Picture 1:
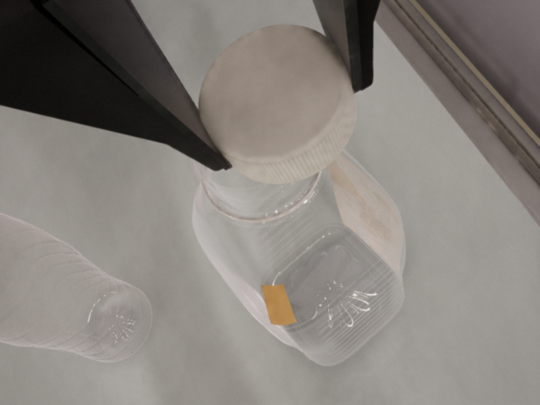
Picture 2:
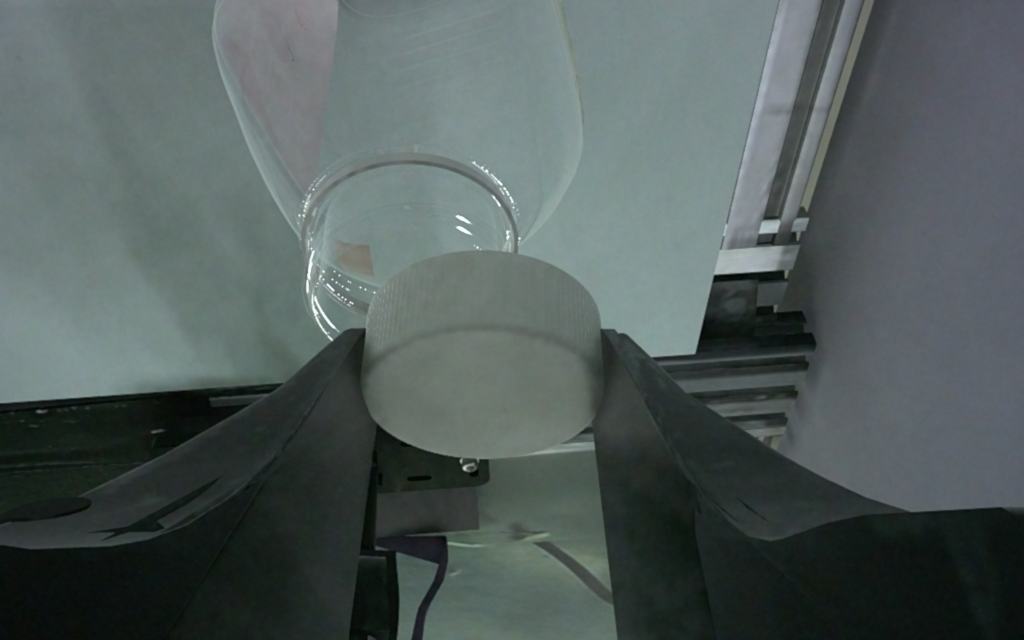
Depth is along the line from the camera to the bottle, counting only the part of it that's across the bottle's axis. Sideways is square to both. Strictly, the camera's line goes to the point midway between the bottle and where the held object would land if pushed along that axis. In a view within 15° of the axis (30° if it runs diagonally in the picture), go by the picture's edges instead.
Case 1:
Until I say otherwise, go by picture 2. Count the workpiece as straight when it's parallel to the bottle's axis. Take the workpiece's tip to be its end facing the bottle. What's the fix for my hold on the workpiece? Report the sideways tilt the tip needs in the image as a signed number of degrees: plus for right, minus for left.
-4°

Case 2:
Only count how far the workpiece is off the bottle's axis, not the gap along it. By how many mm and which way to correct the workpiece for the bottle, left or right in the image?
13.2 mm left

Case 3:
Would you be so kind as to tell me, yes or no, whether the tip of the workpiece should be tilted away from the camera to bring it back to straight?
Yes

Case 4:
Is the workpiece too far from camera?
Yes

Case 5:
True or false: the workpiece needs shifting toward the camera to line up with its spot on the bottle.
True
